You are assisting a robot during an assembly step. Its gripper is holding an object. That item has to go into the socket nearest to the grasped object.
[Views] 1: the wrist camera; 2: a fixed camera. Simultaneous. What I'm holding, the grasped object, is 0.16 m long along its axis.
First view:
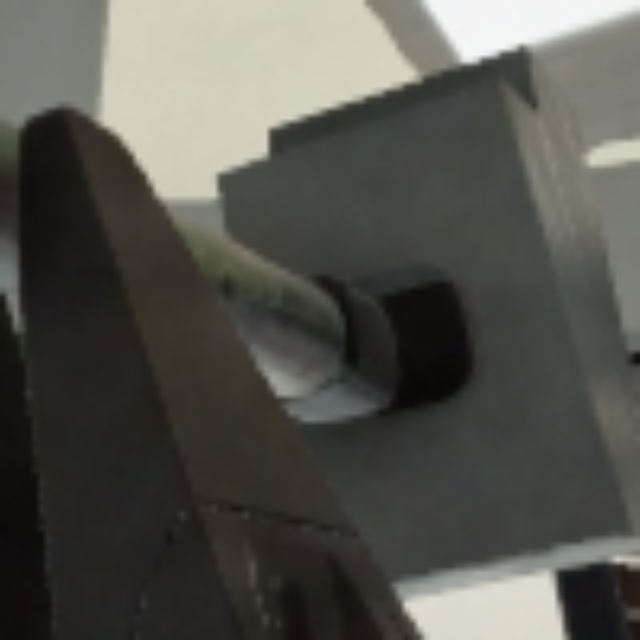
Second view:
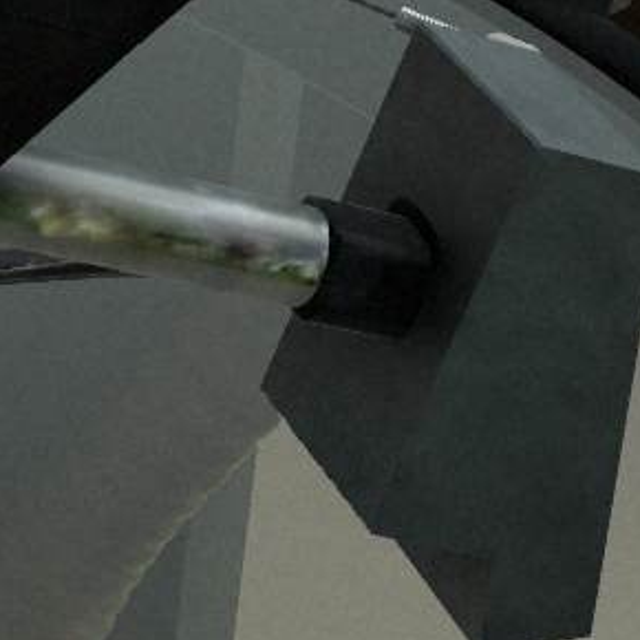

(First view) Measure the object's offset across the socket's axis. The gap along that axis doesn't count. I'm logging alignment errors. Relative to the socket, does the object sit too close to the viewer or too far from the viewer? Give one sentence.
It sits too far from the viewer.
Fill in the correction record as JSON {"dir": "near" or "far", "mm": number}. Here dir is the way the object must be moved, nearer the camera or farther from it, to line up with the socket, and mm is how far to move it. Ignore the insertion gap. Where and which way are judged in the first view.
{"dir": "near", "mm": 4.1}
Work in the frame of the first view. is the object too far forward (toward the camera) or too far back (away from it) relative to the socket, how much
too far back, 4.1 mm
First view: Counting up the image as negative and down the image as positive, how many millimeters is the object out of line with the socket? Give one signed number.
+4.9 mm
